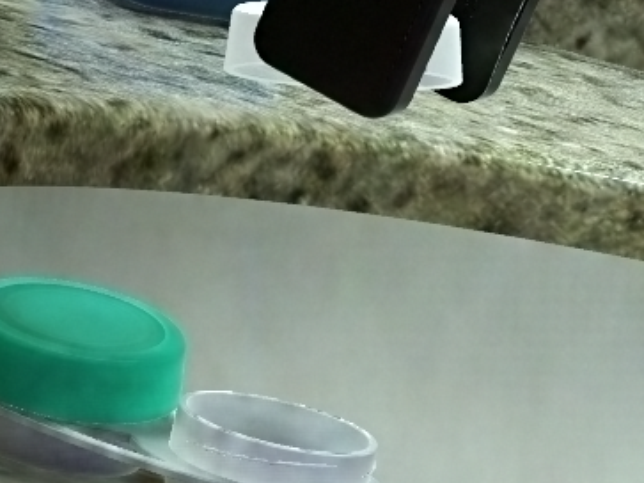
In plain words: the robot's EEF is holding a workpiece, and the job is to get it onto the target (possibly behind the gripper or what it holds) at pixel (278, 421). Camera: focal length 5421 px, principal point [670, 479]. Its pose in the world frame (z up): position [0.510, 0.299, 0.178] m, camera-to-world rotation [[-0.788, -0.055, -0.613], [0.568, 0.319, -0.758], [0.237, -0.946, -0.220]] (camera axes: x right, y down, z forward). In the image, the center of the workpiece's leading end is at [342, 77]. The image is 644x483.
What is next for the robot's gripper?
Tilt the workpiece's back end 10 degrees to the right and 4 degrees nearer to the camera, pivoting on its bottom. Shift the workpiece 0.21 cm to the right and 1.69 cm nearer to the camera. Then push it straight on.
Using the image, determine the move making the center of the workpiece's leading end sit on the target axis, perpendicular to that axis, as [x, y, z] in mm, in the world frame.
[7.9, 15.1, 0.0]
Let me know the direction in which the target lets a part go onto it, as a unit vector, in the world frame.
[0.00, 0.00, -1.00]
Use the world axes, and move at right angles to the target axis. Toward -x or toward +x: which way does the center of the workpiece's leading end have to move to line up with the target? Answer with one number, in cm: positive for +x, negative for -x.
0.79
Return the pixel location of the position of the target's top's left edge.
[177, 398]
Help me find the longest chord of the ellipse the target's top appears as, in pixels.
206
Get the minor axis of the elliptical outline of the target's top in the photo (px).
47
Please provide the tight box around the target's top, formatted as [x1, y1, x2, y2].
[178, 389, 378, 454]
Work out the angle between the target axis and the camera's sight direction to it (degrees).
77
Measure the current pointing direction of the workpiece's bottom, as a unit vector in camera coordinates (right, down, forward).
[-0.06, 0.98, 0.17]
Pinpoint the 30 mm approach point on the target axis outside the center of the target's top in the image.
[329, 204]
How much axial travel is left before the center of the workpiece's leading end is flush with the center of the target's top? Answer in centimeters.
4.39 cm
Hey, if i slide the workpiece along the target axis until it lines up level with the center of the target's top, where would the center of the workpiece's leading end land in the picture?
[270, 390]
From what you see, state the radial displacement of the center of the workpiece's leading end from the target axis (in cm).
1.70
